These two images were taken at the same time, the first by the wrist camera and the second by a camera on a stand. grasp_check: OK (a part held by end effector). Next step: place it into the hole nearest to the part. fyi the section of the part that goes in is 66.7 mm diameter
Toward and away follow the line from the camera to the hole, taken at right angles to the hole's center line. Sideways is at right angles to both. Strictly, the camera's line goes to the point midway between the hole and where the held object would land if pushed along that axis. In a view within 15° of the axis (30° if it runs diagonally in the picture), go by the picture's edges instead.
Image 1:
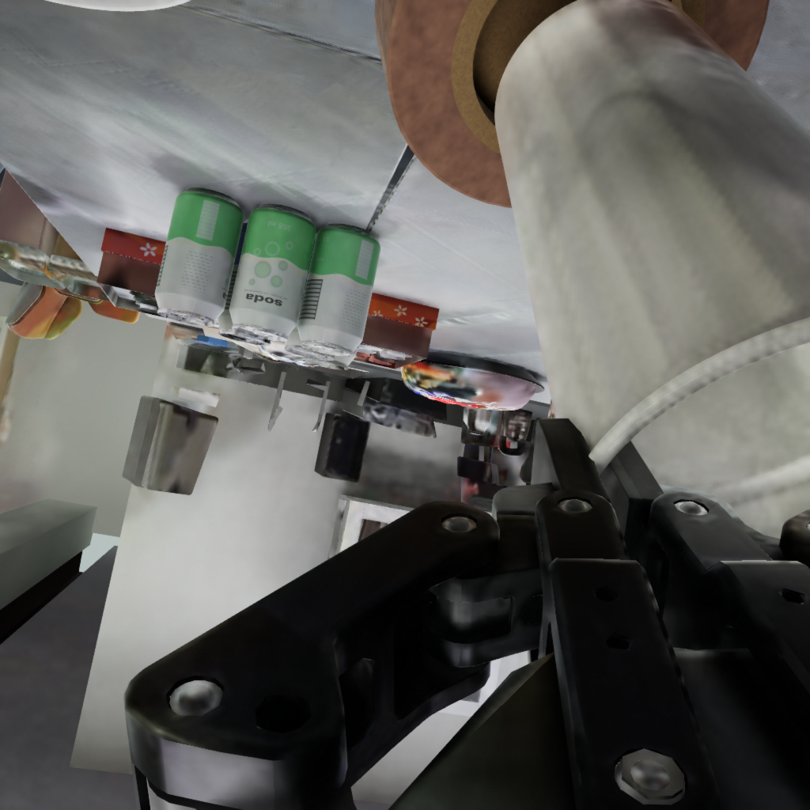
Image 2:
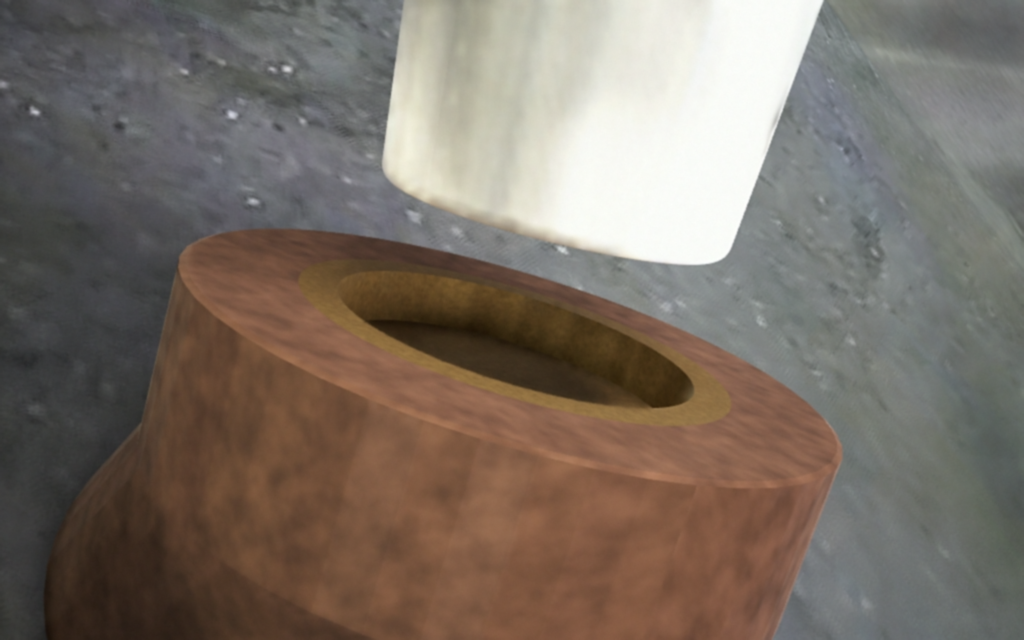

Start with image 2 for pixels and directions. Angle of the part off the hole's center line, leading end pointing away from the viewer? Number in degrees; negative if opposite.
0
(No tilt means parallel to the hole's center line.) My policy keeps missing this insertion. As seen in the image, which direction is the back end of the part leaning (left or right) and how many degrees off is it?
Left, 3 degrees
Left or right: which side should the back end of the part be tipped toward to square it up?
Right
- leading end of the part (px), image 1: [596, 95]
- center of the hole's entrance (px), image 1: [577, 56]
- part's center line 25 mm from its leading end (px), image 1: [619, 139]
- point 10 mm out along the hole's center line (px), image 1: [585, 72]
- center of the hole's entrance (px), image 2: [517, 333]
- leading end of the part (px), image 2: [553, 216]
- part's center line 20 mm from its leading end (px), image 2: [580, 109]
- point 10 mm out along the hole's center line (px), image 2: [532, 283]
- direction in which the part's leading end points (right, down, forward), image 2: [-0.23, 0.94, 0.23]
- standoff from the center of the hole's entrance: 23.2 mm
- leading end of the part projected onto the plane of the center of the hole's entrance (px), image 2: [517, 333]
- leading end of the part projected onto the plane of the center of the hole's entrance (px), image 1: [577, 56]
